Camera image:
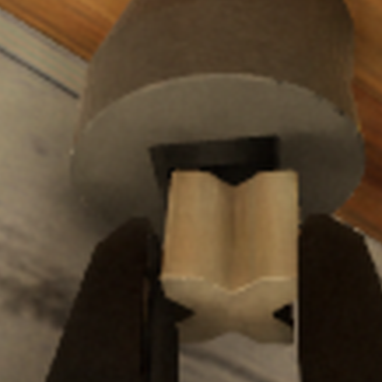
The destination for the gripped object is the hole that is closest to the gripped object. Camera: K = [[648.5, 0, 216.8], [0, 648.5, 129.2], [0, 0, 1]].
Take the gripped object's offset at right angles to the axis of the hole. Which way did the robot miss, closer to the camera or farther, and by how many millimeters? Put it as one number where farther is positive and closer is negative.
-5.5 mm
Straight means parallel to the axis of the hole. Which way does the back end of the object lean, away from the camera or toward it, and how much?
Toward the camera, 5 degrees.
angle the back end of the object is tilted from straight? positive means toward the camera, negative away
+5°
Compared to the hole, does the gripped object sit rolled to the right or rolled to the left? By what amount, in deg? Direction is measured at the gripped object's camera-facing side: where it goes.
3° right
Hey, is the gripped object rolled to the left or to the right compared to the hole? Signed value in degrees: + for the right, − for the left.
3
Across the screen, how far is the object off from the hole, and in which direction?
3.0 mm to the right
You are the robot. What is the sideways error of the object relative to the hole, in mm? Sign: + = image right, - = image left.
+3.0 mm
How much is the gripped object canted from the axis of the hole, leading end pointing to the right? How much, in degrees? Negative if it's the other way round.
4
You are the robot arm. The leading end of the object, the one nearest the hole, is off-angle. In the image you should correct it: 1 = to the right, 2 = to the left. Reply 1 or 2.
2
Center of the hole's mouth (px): (218, 178)
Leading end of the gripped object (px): (234, 207)
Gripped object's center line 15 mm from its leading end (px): (232, 269)
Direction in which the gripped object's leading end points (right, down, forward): [0.04, -0.71, 0.70]
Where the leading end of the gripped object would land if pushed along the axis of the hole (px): (231, 163)
